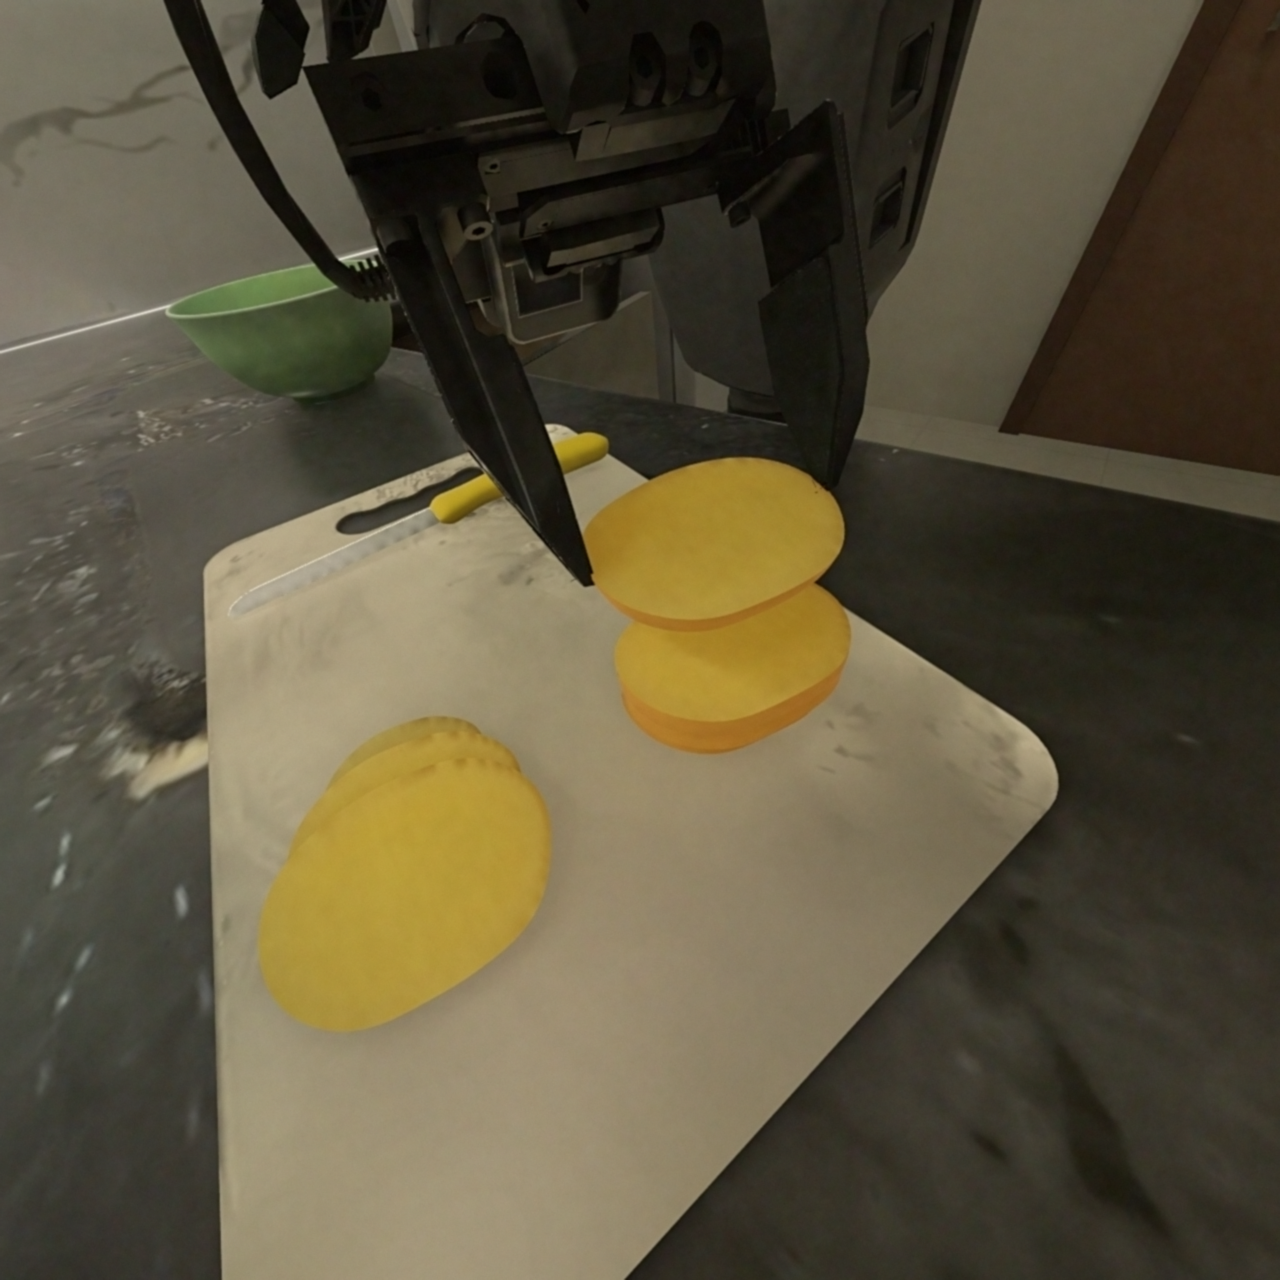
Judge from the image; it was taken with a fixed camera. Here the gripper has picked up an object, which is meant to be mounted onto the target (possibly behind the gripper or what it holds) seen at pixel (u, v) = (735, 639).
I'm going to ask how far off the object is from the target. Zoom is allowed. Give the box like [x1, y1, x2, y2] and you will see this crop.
[390, 350, 930, 890]
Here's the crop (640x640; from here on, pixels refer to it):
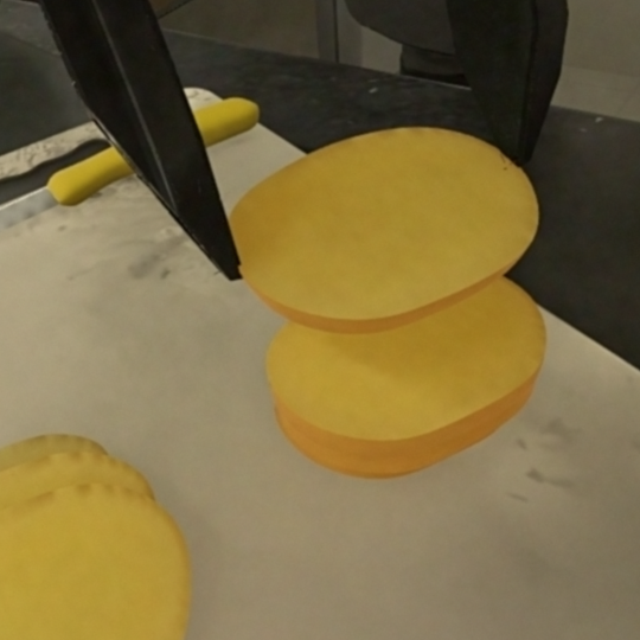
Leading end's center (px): (382, 231)
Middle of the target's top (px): (408, 342)
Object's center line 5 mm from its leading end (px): (384, 215)
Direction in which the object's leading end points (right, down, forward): [0.02, 0.54, 0.84]
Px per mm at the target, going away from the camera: 3.0
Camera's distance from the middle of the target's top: 14.1 cm
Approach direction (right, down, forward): [0.11, 0.66, 0.75]
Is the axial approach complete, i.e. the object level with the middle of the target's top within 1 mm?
No
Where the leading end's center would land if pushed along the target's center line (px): (381, 310)
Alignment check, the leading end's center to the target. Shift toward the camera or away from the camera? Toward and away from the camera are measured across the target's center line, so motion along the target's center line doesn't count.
Toward
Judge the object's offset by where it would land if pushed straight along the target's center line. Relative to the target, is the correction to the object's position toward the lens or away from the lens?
Toward the lens
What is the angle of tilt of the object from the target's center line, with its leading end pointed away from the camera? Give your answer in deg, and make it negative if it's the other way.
8
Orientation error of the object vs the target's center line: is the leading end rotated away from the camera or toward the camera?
Away
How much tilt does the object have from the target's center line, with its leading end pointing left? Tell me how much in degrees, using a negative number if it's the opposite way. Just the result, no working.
6
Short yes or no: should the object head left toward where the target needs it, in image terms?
No
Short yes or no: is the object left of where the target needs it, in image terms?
Yes
